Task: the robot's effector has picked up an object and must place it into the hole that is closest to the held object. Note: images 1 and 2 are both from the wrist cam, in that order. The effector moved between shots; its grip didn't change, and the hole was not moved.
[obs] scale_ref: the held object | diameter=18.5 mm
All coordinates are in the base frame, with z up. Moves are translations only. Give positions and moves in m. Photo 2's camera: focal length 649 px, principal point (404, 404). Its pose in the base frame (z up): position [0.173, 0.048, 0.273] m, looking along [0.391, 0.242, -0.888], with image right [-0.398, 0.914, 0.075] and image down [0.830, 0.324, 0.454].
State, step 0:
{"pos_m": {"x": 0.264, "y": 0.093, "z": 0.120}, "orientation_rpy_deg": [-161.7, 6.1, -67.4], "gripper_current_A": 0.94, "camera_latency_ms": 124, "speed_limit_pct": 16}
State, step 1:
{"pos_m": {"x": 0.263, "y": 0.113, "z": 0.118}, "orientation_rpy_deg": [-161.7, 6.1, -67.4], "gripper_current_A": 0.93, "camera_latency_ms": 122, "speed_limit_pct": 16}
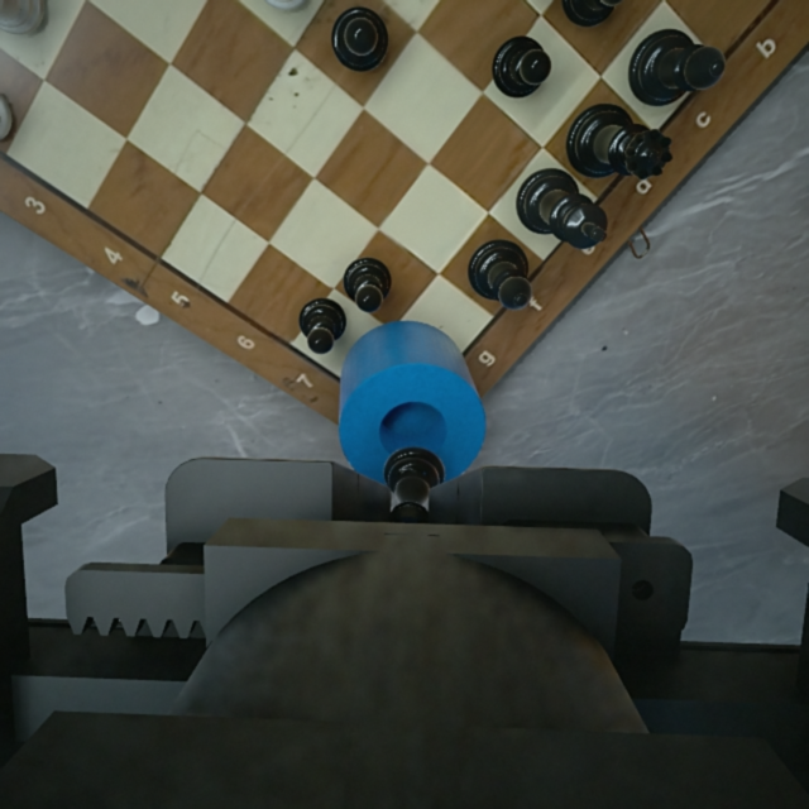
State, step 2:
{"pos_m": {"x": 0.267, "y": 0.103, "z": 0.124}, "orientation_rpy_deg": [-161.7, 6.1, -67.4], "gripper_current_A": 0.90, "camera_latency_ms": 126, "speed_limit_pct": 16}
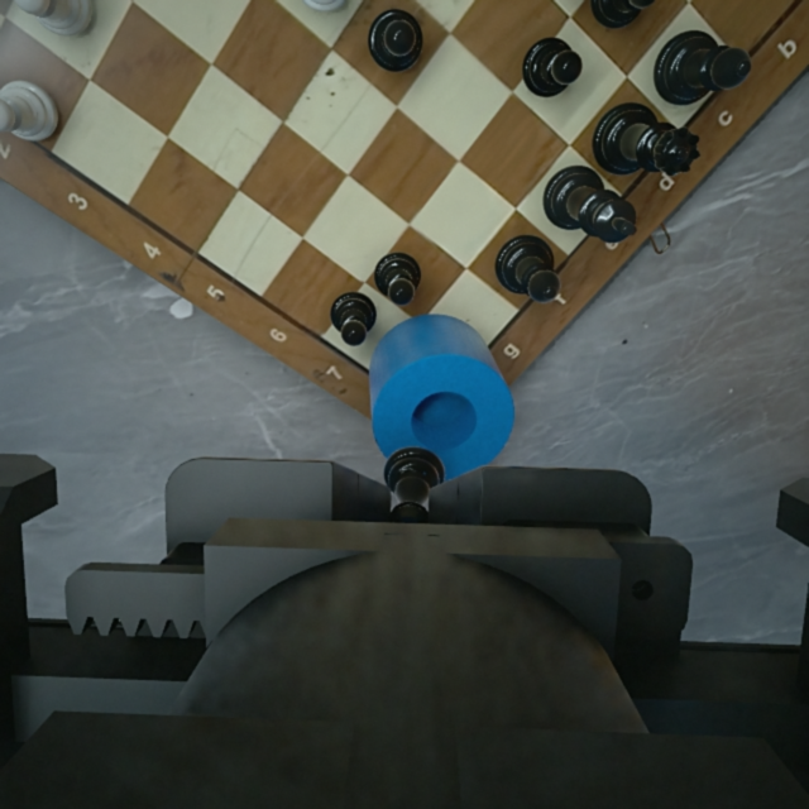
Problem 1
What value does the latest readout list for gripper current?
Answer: 0.90 A

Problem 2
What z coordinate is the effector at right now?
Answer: 0.124

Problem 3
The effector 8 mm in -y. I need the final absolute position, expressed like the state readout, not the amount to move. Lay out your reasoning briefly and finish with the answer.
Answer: Now at {"x": 0.267, "y": 0.103, "z": 0.124}
Move by {"x": 0.000, "y": -0.008, "z": 0.000}
x: 0.267 + 0.000 = 0.267
y: 0.103 - 0.008 = 0.095
z: 0.124 + 0.000 = 0.124
=> {"x": 0.267, "y": 0.095, "z": 0.124}

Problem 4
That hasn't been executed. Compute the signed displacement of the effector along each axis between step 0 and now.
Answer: {"x": 0.003, "y": 0.010, "z": 0.004}
